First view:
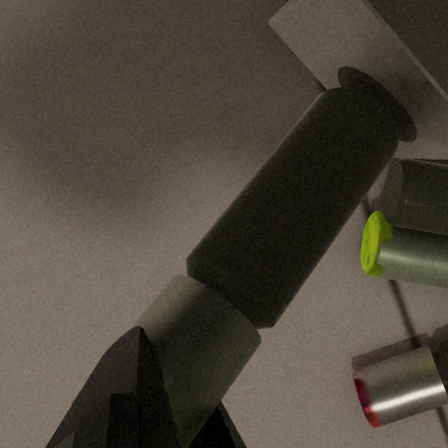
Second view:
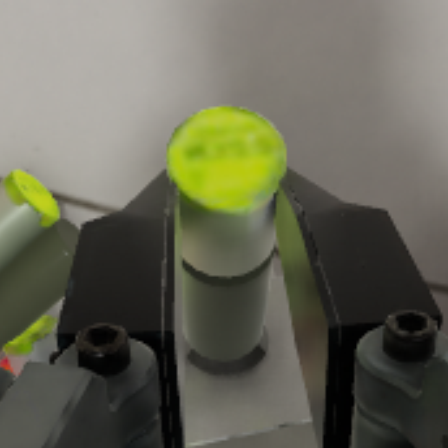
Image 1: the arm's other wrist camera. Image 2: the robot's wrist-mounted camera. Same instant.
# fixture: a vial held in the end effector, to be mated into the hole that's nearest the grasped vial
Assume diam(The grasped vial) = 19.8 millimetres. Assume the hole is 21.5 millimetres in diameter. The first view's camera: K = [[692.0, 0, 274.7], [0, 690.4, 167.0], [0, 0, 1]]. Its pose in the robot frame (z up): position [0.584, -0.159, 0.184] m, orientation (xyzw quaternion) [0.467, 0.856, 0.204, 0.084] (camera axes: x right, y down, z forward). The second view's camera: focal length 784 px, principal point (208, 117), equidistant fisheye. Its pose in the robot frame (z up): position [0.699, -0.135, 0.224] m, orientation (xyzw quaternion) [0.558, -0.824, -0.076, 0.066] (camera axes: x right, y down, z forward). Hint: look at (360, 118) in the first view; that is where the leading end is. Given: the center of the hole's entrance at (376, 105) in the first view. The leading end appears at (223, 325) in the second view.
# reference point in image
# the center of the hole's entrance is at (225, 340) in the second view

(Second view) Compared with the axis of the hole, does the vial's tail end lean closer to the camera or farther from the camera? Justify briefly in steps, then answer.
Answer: If it were straight, the vial would be seen about 38° from end-on
It's seen about 21° from end-on
Its tail end leans 38 - 21 = 17° closer to the camera, so its leading end points farther from the camera
Answer: Closer
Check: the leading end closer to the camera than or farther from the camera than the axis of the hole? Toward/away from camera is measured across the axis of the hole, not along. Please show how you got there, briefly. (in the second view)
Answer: The second view: leading end at (223, 325), hole at (225, 340)
The first view: leading end at (360, 118), hole at (376, 105)
Let g be the gap along the axis, d the offset away from the second view's camera, and s the offset to the right in the second view
s ≈ -0.4 mm
In the second view it looks 3.6 mm out along the axis: 0.6 g + 0.8 d = 3.6
In the first view it looks 4.2 mm out along the axis: 0.94 g + 0.3 d - 0.14 s = 4.2
Solving: g = 3.9 mm, d = 1.6 mm
Answer: Farther
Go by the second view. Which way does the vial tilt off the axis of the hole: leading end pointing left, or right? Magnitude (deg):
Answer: 1 deg left
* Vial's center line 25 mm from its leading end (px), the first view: (295, 205)
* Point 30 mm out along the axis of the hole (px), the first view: (277, 207)
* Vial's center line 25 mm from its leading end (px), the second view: (224, 285)
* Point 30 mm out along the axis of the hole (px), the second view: (221, 259)
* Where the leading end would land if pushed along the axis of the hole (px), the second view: (223, 335)
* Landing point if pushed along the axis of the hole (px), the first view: (373, 105)
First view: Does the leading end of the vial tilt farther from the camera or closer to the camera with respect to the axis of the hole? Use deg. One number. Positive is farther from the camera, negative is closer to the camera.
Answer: 16
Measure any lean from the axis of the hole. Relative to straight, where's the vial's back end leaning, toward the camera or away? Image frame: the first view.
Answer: It's leaning toward the camera.
